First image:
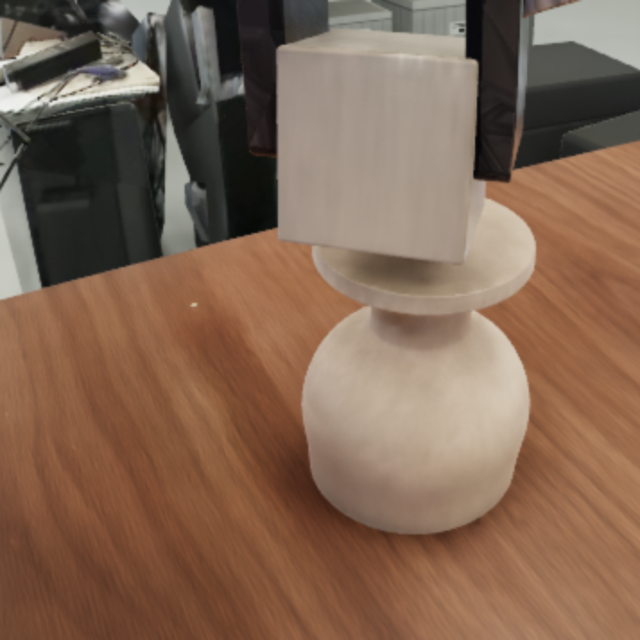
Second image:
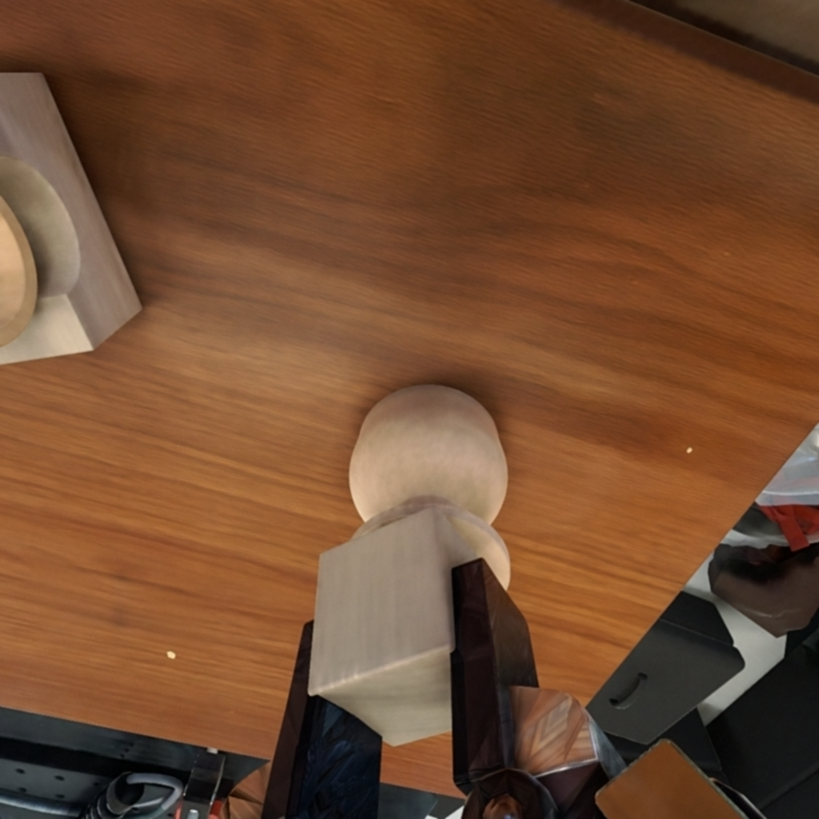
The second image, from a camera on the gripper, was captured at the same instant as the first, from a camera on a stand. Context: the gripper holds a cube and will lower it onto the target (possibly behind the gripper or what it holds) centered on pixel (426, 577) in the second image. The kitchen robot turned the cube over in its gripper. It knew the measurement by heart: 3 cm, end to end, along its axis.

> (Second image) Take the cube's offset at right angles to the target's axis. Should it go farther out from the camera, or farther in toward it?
Farther out from the camera, 13.7 mm.
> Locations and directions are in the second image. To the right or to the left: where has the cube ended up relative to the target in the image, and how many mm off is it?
To the left, 4.0 mm
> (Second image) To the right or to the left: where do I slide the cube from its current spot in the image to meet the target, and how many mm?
To the right, 4.0 mm
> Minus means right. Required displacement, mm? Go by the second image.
-4.0 mm
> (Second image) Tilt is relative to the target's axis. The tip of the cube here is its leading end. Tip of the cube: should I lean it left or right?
Right.
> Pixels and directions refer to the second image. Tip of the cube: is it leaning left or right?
Left.
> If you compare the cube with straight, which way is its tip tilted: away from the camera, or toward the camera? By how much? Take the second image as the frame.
Toward the camera, 8.1 degrees
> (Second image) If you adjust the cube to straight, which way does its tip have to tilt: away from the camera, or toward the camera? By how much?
Away from the camera, 8.1 degrees
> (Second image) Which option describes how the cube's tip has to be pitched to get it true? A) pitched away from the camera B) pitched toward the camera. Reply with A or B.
A
